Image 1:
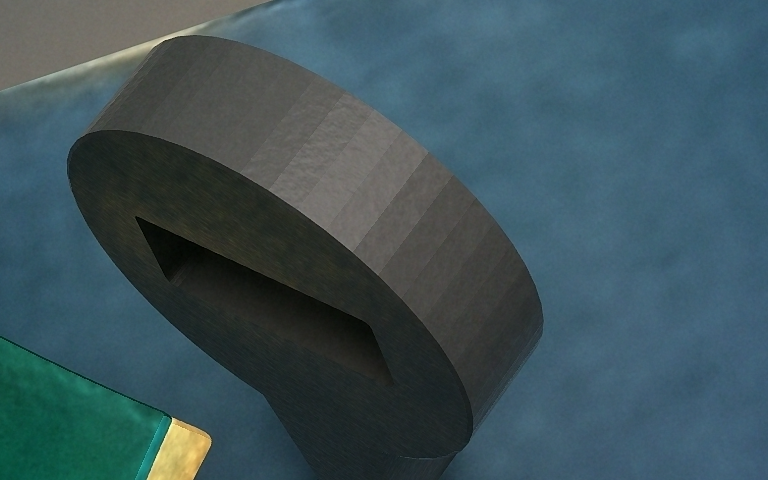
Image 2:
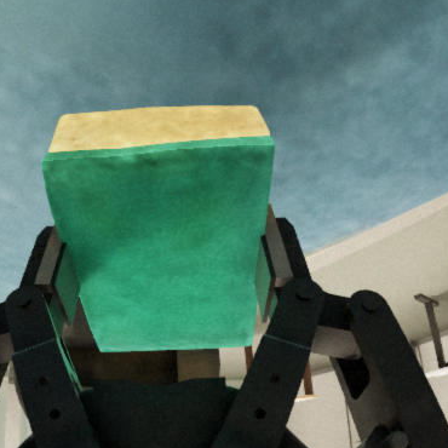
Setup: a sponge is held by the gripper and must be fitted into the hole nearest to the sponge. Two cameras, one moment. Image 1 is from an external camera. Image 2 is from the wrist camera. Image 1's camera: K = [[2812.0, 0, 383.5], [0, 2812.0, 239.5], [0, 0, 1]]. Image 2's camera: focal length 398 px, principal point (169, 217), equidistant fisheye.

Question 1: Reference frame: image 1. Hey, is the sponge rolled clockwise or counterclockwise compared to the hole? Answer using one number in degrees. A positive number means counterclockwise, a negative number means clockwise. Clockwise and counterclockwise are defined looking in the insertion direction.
-1

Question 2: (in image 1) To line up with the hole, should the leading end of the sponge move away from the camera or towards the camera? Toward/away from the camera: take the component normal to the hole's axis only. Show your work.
Image 1: leading end at (81, 372), hole at (264, 302)
Image 2: leading end at (174, 328), hole at (112, 361)
Let g be the gap along the axis, d the offset away from image 1's camera, and s the offset to the right in image 1
s ≈ -23.6 mm
In image 1 it looks 39.1 mm out along the axis: 0.94 g + 0.34 d + 0.01 s = 39.1
In image 2 it looks 31.1 mm across the axis (right is positive): 0.97 d - 0.23 s = 31.1
Solving: g = 32.3 mm, d = 26.5 mm
=> towards

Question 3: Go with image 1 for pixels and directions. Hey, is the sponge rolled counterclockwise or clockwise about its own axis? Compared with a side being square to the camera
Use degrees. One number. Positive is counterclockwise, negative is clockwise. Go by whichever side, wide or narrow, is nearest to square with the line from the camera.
32

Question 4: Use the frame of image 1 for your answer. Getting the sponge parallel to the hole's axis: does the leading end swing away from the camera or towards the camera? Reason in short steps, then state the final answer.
If it were straight, the sponge would be seen about 74° from end-on
It's seen about 88° from end-on
Its back end leans 88 - 74 = 14° away from the camera, so its leading end points towards the camera
=> away

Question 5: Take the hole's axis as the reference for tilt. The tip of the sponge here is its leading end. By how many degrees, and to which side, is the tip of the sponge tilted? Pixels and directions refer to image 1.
11° to the left

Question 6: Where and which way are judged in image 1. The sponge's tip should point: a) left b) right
b
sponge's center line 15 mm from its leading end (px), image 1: (53, 429)
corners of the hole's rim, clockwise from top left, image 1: (133, 214), (370, 323), (398, 391), (167, 282)
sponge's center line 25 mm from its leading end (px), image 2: (170, 294)
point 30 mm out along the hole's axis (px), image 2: (100, 349)
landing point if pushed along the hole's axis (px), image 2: (175, 344)
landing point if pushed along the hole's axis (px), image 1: (162, 270)

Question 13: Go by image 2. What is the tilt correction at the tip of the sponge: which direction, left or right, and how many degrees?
Left, 2°

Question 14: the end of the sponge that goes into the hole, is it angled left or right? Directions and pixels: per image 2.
right
